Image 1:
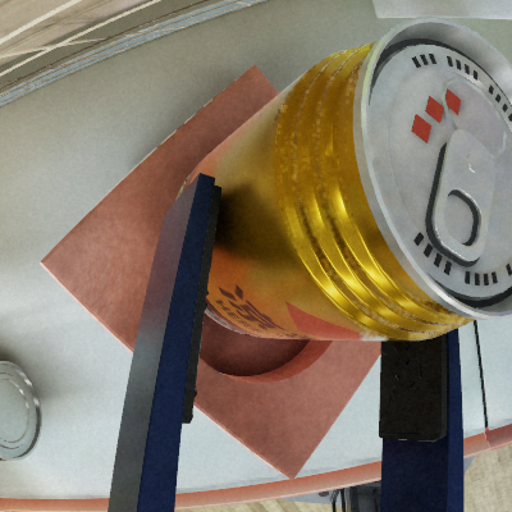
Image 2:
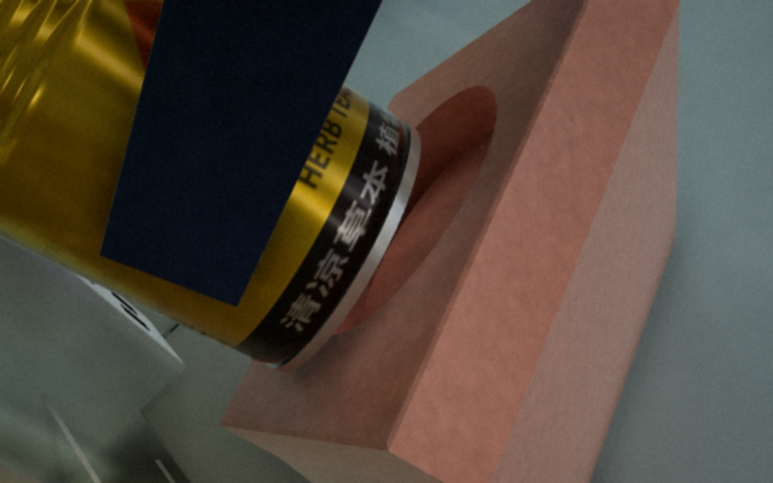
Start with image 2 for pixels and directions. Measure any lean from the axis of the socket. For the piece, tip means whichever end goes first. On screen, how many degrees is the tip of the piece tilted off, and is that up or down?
4.0°, up
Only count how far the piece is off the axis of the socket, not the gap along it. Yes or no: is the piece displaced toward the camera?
No
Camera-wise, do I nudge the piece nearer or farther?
nearer
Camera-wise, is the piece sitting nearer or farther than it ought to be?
farther
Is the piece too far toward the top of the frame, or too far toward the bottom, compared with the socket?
Too far toward the bottom
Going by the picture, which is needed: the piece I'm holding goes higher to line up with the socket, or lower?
higher
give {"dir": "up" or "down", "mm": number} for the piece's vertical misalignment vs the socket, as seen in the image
{"dir": "down", "mm": 15}
